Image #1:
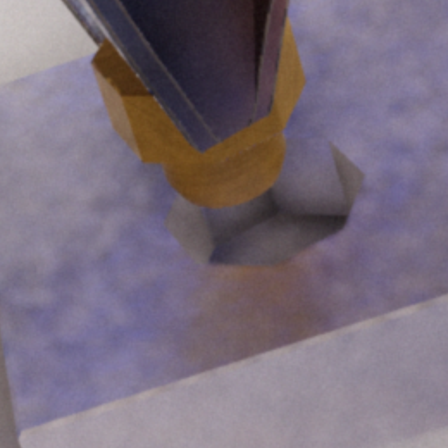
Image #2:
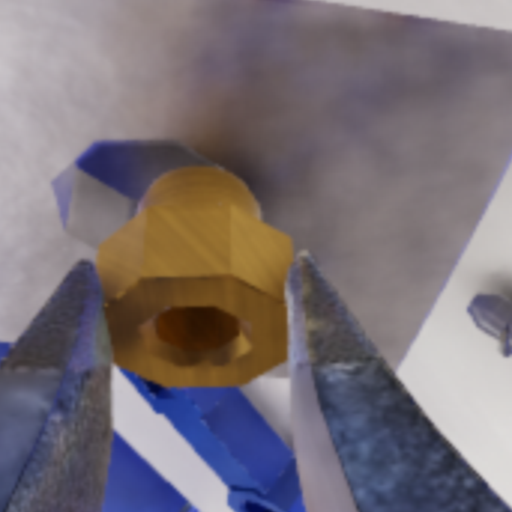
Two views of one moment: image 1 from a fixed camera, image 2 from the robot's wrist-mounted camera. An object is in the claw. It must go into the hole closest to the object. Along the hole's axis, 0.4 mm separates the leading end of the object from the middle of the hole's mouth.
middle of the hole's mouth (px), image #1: (263, 199)
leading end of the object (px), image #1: (230, 174)
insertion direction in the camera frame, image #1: [0.32, 0.77, 0.55]
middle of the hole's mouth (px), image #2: (146, 206)
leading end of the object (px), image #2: (199, 200)
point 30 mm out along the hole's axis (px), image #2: (130, 396)
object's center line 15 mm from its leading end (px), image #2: (197, 291)
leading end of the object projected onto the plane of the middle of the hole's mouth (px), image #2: (199, 198)
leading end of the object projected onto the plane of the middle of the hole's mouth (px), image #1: (231, 177)
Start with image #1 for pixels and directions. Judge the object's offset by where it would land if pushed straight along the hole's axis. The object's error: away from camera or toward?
Away from the camera.
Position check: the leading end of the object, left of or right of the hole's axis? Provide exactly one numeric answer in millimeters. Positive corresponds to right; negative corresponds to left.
-3.0
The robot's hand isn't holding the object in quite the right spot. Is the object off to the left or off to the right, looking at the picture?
It's off to the left.
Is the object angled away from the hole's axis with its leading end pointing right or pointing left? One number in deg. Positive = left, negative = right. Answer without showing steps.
1.1
